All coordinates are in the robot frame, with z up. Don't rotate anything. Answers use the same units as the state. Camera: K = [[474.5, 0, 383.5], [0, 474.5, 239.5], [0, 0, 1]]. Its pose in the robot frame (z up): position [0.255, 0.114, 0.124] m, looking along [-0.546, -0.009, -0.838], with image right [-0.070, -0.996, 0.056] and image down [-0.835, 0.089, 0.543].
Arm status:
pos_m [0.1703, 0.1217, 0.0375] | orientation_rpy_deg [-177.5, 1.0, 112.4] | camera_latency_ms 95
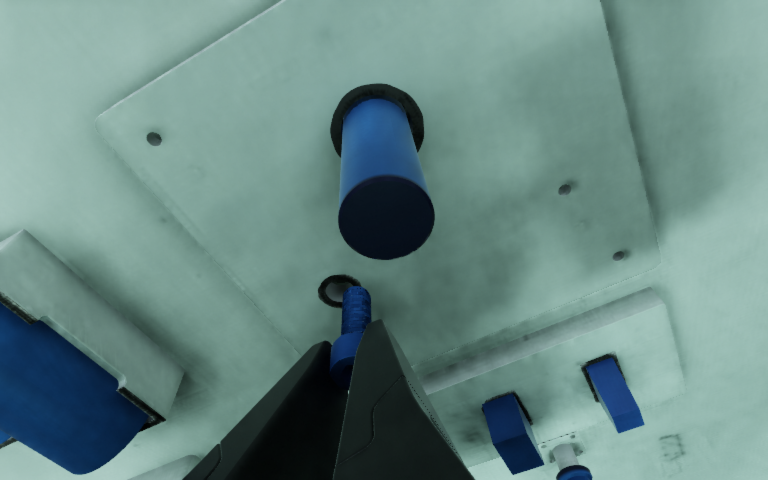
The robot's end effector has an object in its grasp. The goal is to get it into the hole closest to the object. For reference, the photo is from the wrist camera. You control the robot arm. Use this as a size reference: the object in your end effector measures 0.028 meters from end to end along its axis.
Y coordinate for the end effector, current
0.1217 m
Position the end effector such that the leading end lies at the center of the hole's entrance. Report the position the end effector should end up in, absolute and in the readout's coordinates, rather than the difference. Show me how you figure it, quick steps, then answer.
Now at [0.1703, 0.1217, 0.0375]
Move by [-0.0014, 0.0049, -0.0046]
x: 0.1703 - 0.0014 = 0.1689
y: 0.1217 + 0.0049 = 0.1266
z: 0.0375 - 0.0046 = 0.0329
Final answer: [0.1689, 0.1266, 0.0329]
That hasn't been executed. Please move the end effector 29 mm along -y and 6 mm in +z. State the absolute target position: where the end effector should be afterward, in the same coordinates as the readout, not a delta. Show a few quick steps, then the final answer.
Now at [0.1703, 0.1217, 0.0375]
Move by [0.0000, -0.0290, 0.0060]
x: 0.1703 + 0.0000 = 0.1703
y: 0.1217 - 0.0290 = 0.0927
z: 0.0375 + 0.0060 = 0.0435
Final answer: [0.1703, 0.0927, 0.0435]
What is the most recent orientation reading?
[-177.5, 1.0, 112.4]
